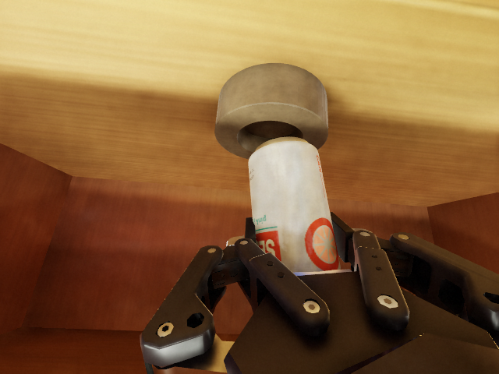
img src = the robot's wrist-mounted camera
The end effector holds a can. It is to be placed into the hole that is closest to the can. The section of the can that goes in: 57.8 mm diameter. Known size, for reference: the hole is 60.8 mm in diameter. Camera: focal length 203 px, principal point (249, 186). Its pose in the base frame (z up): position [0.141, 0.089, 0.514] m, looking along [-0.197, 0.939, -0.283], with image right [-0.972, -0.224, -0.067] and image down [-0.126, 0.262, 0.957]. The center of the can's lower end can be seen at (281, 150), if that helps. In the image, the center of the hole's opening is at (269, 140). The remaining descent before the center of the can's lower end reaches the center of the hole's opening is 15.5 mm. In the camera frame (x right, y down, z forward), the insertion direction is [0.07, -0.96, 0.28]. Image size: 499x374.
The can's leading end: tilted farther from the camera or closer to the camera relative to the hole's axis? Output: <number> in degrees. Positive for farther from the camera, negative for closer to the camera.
0.5
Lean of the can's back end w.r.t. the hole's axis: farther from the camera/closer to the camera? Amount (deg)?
closer, 0.5 degrees
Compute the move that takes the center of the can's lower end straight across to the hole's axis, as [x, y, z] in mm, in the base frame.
[6.8, 12.5, 0.0]
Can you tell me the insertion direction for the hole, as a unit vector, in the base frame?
[0.00, 0.00, -1.00]
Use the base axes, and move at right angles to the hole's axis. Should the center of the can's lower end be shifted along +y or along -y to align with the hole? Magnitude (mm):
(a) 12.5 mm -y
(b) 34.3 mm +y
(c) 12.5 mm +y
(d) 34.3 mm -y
c
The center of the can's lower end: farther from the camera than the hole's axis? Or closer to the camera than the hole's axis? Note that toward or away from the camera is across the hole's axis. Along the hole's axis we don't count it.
closer
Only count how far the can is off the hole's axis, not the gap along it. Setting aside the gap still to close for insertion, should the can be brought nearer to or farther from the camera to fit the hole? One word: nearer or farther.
farther
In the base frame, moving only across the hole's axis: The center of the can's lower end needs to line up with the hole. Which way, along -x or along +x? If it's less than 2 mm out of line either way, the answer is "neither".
+x
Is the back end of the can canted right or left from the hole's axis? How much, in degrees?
right, 7.9 degrees
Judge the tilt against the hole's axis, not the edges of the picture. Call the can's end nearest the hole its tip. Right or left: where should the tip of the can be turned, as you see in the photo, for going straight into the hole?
right
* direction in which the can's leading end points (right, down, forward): [-0.07, -0.95, 0.30]
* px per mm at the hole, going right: 1.1
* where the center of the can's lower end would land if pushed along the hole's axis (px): (281, 134)
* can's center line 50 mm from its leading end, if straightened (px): (279, 208)
